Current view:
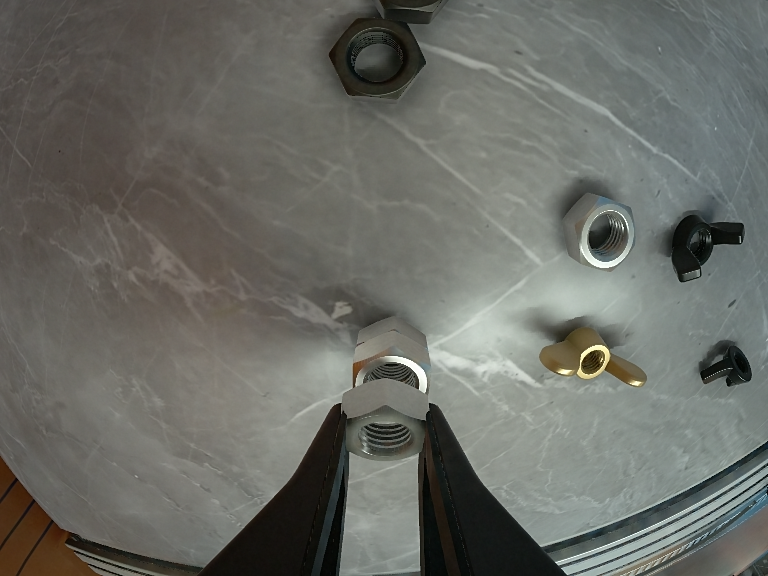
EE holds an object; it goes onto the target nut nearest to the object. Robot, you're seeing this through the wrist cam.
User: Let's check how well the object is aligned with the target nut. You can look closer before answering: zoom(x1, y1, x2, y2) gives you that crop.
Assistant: zoom(290, 330, 440, 480)
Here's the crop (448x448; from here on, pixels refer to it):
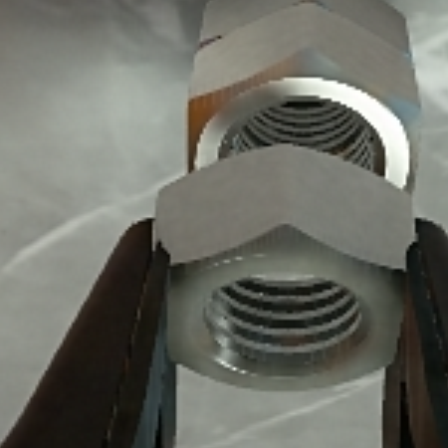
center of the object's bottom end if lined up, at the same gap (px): (301, 209)
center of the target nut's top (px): (301, 168)
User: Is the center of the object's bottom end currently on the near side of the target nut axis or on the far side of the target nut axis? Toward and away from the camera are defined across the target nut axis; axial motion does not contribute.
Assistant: far side
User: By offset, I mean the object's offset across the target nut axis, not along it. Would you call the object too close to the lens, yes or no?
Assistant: No
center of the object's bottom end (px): (283, 228)
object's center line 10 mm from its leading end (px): (282, 312)
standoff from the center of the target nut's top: 6.6 mm
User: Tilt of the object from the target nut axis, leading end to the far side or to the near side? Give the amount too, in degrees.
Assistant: 11° to the near side
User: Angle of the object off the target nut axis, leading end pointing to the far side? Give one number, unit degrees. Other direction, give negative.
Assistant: -11
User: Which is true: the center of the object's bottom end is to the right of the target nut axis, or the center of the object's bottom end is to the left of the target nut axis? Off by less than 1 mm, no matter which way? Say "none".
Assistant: left
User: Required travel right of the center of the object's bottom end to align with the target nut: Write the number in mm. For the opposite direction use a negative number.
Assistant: 1.7
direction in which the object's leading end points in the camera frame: [0.01, -0.53, 0.85]
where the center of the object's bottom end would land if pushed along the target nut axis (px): (284, 188)
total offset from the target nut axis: 3.0 mm
